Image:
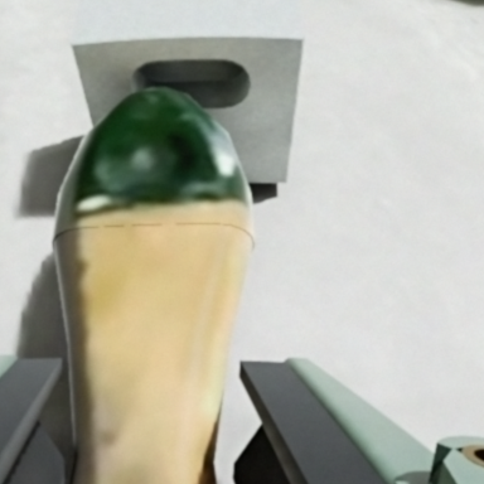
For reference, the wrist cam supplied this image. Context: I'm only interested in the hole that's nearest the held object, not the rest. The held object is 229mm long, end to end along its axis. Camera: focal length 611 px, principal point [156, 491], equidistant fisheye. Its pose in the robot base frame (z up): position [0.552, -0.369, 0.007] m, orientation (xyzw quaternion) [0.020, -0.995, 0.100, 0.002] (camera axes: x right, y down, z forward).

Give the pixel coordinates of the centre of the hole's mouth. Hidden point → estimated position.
[190, 84]

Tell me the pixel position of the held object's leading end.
[158, 91]

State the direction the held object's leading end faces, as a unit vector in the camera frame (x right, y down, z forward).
[0.03, -0.99, 0.15]

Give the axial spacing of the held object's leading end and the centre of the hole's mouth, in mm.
1 mm

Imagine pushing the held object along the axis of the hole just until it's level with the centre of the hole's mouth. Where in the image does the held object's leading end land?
[158, 88]

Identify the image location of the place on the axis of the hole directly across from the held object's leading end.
[190, 88]

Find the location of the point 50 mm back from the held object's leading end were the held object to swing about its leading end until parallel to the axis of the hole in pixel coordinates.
[147, 279]

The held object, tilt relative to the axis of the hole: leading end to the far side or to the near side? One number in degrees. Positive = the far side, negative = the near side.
-3.1

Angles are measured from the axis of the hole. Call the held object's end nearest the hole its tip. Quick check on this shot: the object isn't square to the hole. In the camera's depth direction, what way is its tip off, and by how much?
Toward the camera, 3.1°

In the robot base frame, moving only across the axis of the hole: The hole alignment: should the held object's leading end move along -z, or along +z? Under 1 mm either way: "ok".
+z

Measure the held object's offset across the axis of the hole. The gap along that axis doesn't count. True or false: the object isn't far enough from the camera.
False

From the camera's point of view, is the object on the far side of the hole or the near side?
The far side

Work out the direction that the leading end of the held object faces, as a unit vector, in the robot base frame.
[0.01, -1.00, 0.05]

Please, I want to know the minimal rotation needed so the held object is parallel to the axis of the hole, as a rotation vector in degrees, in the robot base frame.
[3, 0, -1]

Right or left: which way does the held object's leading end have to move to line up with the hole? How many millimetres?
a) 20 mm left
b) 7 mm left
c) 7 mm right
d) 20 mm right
c

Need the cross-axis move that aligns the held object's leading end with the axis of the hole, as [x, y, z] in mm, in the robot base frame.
[-6.9, 0.0, 1.5]
